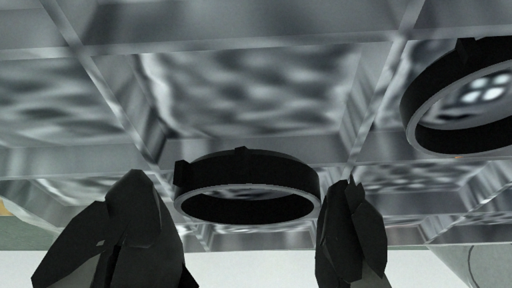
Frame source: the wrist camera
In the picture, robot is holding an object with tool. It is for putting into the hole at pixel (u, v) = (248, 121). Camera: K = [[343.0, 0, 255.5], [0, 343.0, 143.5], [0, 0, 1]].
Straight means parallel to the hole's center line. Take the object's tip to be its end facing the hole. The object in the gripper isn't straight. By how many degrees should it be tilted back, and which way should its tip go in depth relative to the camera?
5°, tip away from the camera

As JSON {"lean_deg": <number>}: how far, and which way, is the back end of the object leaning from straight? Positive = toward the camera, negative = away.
{"lean_deg": -5}

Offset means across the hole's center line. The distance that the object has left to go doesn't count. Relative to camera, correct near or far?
Near

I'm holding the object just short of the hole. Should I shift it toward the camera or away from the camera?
I should shift it toward the camera.

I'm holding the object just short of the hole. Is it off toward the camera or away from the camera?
It's off away from the camera.
